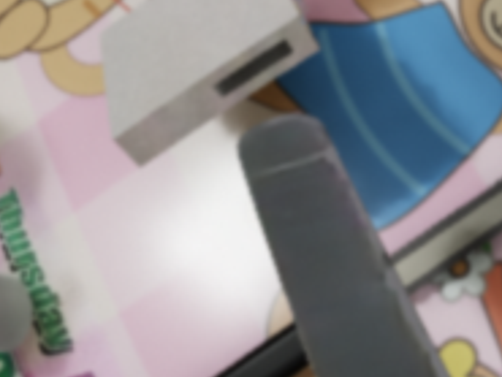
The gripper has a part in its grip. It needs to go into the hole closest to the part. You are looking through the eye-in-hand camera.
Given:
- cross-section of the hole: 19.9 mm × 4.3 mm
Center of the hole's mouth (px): (253, 68)
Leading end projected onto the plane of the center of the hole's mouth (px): (256, 77)

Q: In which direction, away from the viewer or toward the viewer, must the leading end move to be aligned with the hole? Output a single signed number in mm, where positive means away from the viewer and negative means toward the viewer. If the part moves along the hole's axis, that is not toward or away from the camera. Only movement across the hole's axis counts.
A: -2.6
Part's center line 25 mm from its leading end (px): (303, 195)

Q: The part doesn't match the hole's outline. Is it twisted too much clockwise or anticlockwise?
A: clockwise

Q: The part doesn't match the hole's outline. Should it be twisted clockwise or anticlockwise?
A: anticlockwise
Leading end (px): (274, 123)
